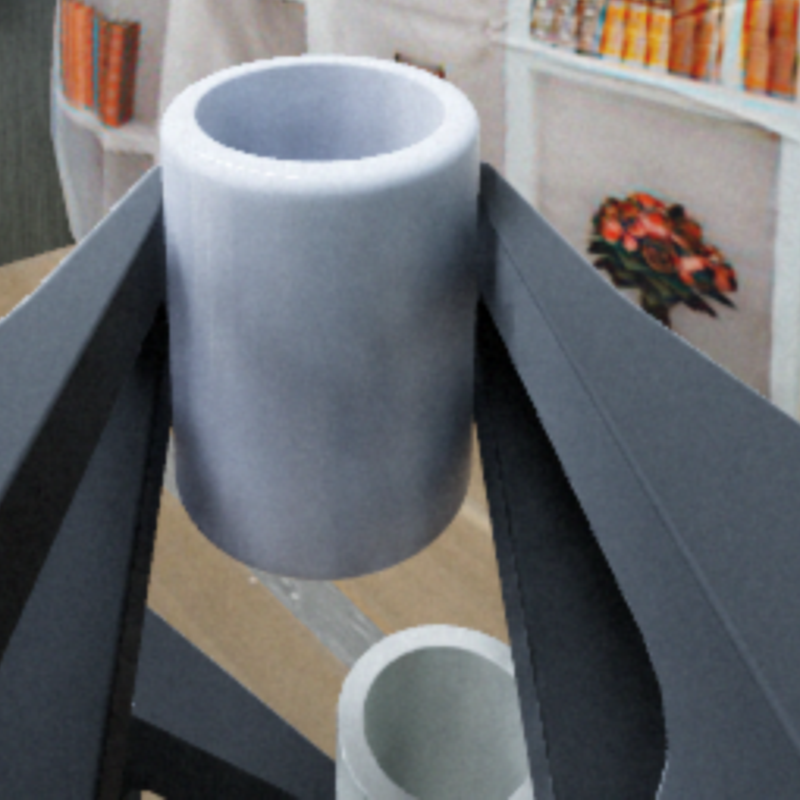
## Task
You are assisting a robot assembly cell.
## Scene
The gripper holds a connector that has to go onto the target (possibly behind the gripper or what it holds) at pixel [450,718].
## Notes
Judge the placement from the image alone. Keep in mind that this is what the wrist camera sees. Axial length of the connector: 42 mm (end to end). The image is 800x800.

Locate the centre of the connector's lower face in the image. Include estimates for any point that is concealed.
(323, 457)

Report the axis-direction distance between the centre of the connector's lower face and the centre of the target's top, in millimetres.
30 mm

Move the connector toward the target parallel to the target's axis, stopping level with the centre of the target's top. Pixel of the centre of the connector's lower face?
(325, 702)

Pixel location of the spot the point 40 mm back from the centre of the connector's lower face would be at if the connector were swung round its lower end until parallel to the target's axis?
(320, 111)

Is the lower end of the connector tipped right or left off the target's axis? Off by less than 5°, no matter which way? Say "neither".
neither

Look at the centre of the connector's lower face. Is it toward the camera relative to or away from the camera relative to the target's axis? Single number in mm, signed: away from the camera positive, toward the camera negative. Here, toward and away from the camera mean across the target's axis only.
+1

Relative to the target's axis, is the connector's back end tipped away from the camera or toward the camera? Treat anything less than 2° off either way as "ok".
Toward

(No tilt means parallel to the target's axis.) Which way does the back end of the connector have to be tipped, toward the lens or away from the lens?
Away from the lens
